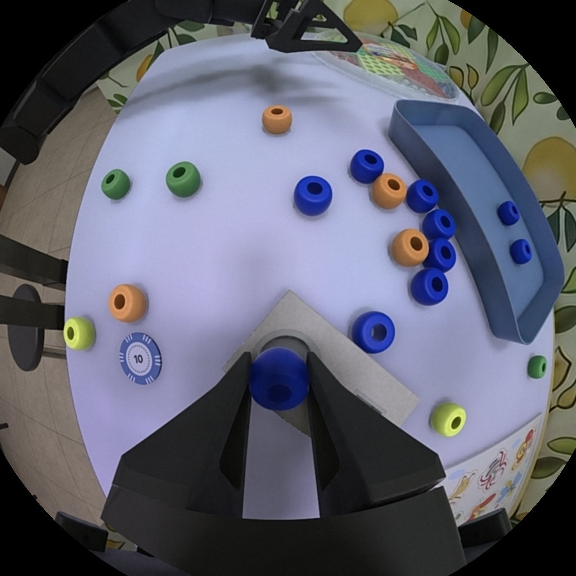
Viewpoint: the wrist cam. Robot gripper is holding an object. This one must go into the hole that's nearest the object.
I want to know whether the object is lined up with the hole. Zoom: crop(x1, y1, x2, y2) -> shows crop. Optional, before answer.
crop(230, 310, 350, 430)
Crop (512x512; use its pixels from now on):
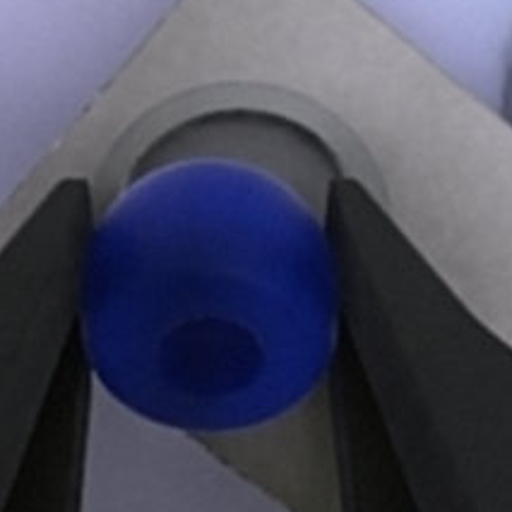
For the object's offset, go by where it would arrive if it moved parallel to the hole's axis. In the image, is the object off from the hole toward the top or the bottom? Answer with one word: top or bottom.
top
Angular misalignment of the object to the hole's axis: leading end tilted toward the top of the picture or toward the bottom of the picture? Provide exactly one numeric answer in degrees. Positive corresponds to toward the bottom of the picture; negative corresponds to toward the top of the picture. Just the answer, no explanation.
-25
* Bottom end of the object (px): x=209, y=242
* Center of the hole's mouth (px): x=239, y=233
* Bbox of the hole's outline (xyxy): [112, 108, 365, 353]
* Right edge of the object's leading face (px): x=313, y=240
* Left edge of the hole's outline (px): x=112, y=232
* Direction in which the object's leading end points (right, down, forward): [-0.04, -0.26, 0.97]
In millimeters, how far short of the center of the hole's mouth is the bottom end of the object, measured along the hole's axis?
Can't tell exactly when looking along the axis: roughly 2 to 16 mm. A side view would settle it.
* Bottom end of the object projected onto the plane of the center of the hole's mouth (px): x=209, y=226
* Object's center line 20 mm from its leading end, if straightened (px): x=208, y=276
